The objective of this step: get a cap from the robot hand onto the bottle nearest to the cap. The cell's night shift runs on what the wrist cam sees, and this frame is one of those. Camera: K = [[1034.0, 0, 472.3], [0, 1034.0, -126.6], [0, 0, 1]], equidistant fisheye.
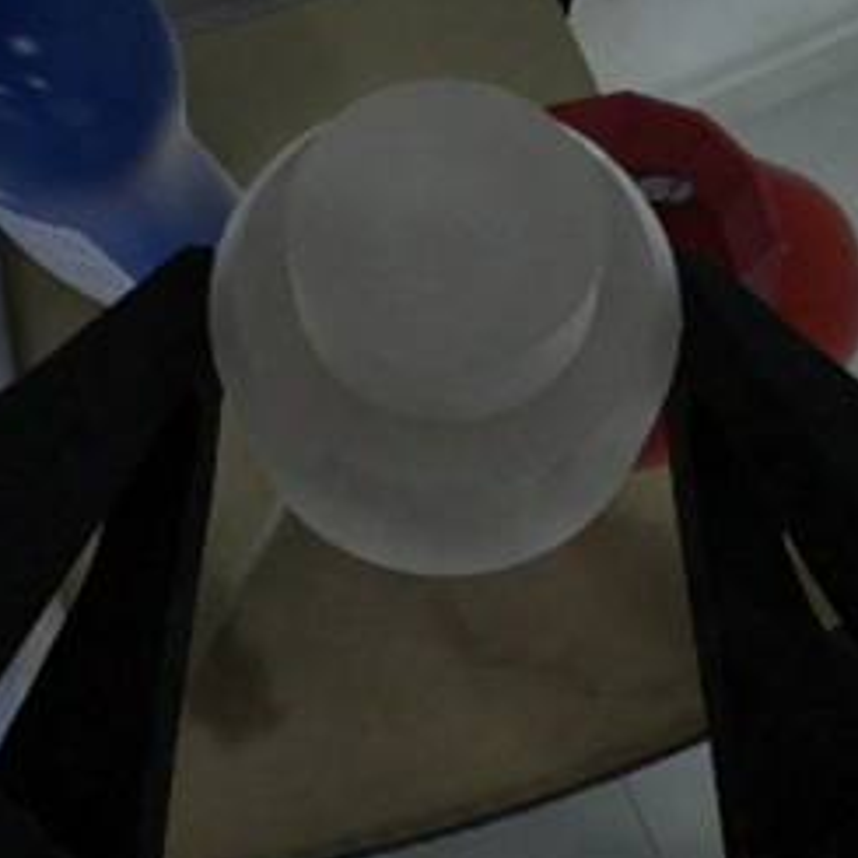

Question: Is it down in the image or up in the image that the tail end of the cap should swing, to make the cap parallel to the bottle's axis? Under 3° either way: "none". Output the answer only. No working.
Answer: Down
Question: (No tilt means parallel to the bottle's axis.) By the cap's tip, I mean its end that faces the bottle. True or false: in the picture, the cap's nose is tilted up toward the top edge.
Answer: False
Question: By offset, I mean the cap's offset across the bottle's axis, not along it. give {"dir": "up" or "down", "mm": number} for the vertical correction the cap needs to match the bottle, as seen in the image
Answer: {"dir": "up", "mm": 16.6}
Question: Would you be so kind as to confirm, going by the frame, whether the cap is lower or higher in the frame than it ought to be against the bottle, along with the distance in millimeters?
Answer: Lower, 16.6 mm
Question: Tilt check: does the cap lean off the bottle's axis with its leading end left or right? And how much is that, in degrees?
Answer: 0°
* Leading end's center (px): (444, 362)
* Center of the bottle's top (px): (627, 240)
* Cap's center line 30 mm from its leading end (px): (442, 233)
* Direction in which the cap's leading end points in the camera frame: [-0.02, 0.75, 0.67]
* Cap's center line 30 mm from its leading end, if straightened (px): (445, 308)
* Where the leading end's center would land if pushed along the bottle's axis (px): (444, 375)
